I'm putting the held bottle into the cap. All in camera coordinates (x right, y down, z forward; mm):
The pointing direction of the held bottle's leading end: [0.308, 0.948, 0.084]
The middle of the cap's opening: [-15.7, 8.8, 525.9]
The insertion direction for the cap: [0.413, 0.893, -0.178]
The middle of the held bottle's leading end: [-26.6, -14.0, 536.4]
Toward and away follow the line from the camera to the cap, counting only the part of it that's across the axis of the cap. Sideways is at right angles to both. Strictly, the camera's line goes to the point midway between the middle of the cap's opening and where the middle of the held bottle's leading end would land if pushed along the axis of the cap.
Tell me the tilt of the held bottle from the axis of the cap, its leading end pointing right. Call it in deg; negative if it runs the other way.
-6

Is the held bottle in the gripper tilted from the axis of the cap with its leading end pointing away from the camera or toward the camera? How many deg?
away, 15°

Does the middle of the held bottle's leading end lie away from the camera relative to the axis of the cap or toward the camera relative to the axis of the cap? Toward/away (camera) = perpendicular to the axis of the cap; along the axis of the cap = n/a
away
